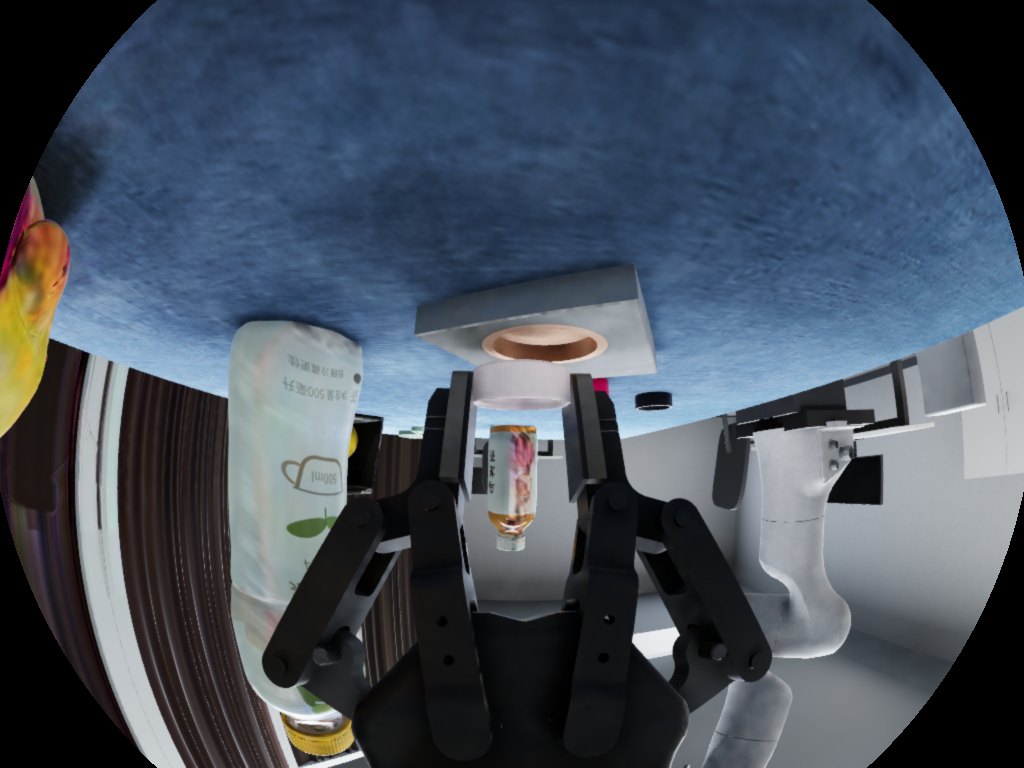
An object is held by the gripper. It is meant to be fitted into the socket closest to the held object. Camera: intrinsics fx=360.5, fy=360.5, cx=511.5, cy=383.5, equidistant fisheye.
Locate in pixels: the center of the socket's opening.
[544, 347]

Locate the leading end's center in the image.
[521, 370]

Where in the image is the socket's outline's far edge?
[543, 361]

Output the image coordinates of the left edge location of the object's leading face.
[473, 370]

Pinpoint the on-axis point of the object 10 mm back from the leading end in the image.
[521, 400]

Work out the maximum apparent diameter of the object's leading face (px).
97 px

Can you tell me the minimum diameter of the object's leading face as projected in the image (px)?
22 px

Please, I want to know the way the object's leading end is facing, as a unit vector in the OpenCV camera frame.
[0.01, -0.98, 0.19]

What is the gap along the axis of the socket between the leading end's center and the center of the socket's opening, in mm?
9.0 mm

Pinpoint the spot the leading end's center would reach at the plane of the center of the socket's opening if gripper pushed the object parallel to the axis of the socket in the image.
[521, 344]
